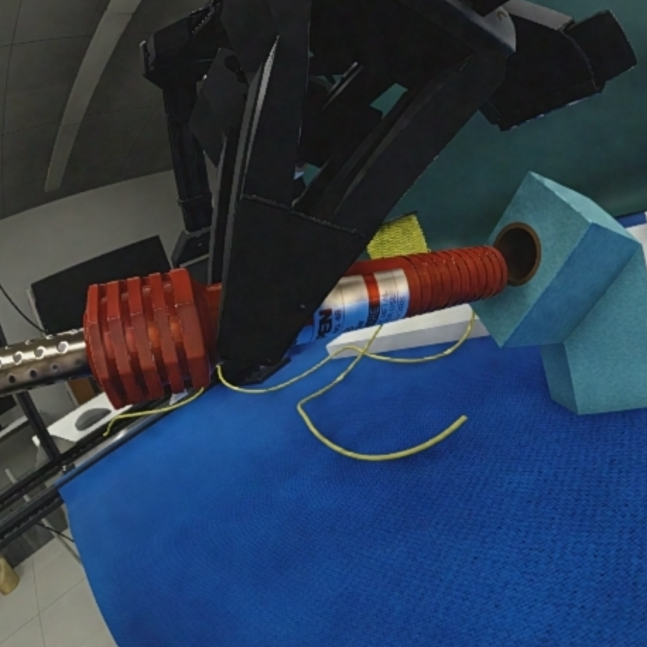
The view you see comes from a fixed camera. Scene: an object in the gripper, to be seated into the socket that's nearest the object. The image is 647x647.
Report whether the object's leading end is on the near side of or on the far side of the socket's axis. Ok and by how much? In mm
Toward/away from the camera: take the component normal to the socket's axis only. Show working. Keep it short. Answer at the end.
Leading end at [489, 271], socket at [515, 254]
Gap along the axis ≈ 8.3 mm
Pushed straight in, it lands at [505, 273]
Its miss has a component of 7.0 px to the far side
Scale that way ≈ 2.25 px/mm
Offset = 7.0 / 2.25 = 3.1 mm
Final answer: 3.1 mm to the far side
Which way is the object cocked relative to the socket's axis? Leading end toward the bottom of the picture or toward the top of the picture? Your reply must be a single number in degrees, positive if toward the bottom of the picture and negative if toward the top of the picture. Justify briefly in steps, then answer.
Leading end at [489, 271]
50 mm back along its center line: [353, 296]
If it were straight, that would be at [350, 258]
The difference has a component of 37.2 px toward the bottom of the picture
At about 3.99 px/mm, that's 37.2 / 3.99 = 9.3 mm
Its back end leans asin(9.3 / 50) = 11° that way, so its leading end points toward the top of the picture
Final answer: -11
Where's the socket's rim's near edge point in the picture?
[536, 256]
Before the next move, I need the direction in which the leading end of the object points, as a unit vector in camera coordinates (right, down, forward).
[0.83, -0.20, 0.52]
